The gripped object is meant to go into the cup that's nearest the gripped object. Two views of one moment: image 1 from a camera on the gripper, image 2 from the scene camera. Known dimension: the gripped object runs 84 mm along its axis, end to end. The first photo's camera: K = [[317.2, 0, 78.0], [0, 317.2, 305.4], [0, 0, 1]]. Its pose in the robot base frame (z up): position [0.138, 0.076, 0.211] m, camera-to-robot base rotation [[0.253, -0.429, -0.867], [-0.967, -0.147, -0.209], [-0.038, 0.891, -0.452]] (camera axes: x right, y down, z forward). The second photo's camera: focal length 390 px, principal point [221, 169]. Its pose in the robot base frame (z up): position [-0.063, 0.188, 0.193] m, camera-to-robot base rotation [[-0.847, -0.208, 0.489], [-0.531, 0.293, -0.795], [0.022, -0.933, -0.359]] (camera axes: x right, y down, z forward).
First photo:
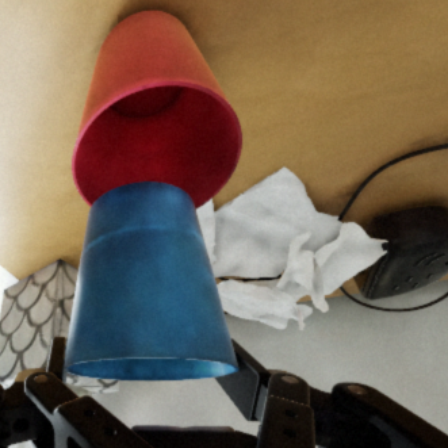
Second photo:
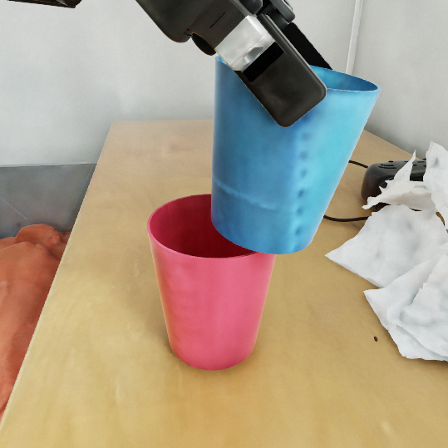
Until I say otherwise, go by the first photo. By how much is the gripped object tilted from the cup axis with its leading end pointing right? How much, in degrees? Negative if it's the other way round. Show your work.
Leading end at [139, 216]
50 mm back along its center line: [143, 303]
If it were straight, that would be at [144, 297]
The difference has a component of 2.5 px left
At about 2.11 px/mm, that's 2.5 / 2.11 = 1.2 mm
Its tail end leans asin(1.2 / 50) = 1° that way, so its leading end points right
Answer: +1
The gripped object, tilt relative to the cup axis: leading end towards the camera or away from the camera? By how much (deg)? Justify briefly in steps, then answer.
If it were straight, the gripped object would be seen about 48° from end-on
It's seen about 56° from end-on
Its tail end leans 56 - 48 = 8° away from the camera, so its leading end points towards the camera
Answer: 8 deg towards
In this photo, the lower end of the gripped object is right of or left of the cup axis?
Left
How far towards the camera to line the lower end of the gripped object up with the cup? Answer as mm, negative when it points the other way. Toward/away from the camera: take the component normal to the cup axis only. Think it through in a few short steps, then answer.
The first photo: leading end at [139, 216], cup at [152, 169]
The second photo: leading end at [261, 224], cup at [214, 221]
Let g be the gap along the axis, d the offset away from the first photo's camera, and s the offset to the right in the first photo
s ≈ -8.2 mm
In the first photo it looks 22.6 mm out along the axis: 0.65 g + 0.76 d + 0.03 s = 22.6
In the second photo it looks -1.1 mm out along the axis: 0.88 g - 0.03 d + 0.48 s = -1.1
Solving: g = 4.1 mm, d = 26.5 mm
Answer: +26.5
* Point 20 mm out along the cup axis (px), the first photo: [155, 200]
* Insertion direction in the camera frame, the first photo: [0.04, -0.89, 0.45]
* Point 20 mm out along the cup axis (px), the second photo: [215, 189]
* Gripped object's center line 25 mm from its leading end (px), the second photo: [270, 183]
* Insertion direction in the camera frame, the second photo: [-0.02, 0.93, 0.36]
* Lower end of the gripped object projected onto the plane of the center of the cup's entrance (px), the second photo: [261, 230]
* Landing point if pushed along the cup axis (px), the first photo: [139, 210]
